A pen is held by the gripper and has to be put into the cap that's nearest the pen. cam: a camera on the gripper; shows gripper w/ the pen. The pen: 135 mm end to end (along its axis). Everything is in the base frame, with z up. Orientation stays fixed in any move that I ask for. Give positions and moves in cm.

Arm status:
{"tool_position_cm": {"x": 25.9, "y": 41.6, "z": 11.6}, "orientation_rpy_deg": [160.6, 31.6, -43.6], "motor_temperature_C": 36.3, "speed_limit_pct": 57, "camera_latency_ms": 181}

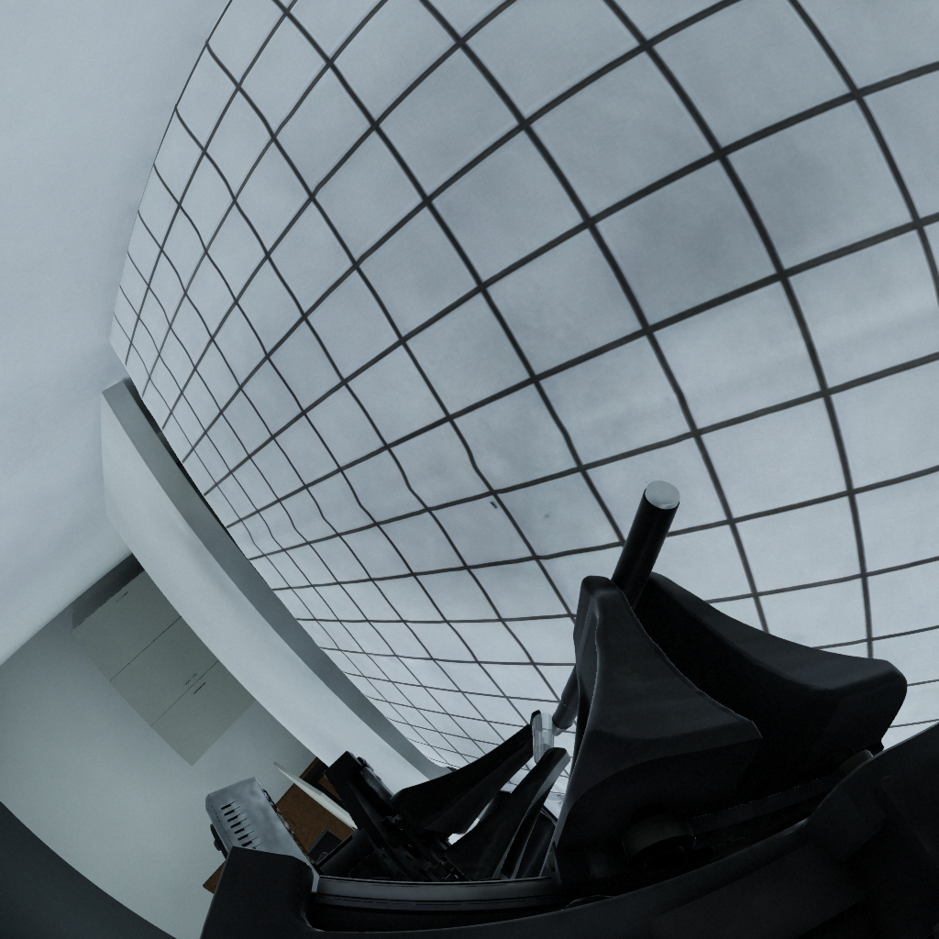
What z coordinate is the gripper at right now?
11.6

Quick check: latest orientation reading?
[160.6, 31.6, -43.6]
